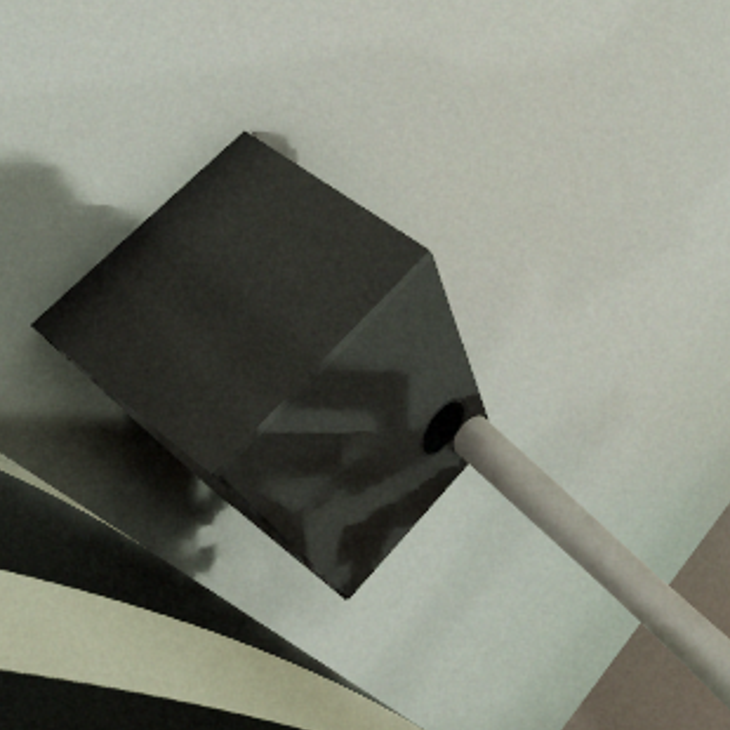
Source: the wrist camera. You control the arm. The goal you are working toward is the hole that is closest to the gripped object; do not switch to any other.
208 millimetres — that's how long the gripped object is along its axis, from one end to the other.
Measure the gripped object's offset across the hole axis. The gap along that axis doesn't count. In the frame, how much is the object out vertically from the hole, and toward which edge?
1.8 mm, toward the top edge
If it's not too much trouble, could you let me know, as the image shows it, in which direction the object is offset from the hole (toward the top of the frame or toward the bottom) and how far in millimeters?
Toward the top of the frame, 1.8 mm
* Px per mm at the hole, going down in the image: 5.8
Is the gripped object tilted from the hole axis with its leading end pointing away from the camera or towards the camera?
Away
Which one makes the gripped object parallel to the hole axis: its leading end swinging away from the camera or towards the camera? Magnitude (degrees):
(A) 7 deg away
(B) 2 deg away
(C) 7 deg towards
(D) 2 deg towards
C
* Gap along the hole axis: 5.0 mm
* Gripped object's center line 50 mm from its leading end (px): [684, 631]
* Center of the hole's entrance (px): [443, 427]
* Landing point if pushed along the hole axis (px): [448, 419]
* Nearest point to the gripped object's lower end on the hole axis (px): [464, 443]
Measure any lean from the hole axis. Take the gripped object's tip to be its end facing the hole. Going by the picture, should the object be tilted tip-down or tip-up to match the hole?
tip-down
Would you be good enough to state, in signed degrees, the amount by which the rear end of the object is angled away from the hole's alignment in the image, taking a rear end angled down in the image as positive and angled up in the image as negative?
+6°
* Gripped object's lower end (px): [470, 434]
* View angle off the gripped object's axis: 59 deg
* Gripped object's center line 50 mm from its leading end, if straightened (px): [712, 607]
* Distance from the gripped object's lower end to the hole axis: 1.8 mm
